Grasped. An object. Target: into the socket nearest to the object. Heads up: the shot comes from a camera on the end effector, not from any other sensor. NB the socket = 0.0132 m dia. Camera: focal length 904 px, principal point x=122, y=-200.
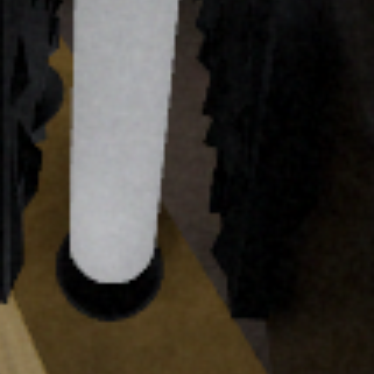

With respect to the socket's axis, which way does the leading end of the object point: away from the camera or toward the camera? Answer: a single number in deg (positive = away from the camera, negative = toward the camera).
-4.0
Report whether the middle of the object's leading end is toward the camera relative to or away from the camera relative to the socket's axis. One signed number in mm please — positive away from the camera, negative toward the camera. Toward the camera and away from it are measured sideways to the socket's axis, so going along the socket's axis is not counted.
+2
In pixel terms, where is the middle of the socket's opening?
x=109, y=264
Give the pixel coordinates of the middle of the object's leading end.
x=111, y=245
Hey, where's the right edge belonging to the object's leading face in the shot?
x=154, y=248
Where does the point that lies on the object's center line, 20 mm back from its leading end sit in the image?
x=117, y=148
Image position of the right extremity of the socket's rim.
x=159, y=268
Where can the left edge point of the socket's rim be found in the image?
x=60, y=261
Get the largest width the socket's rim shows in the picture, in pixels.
99
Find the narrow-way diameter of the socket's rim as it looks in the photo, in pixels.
97
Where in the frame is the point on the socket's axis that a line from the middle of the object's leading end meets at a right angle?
x=110, y=257
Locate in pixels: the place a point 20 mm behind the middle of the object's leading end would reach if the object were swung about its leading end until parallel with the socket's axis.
x=117, y=157
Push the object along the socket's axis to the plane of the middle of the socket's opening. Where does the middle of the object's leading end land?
x=111, y=253
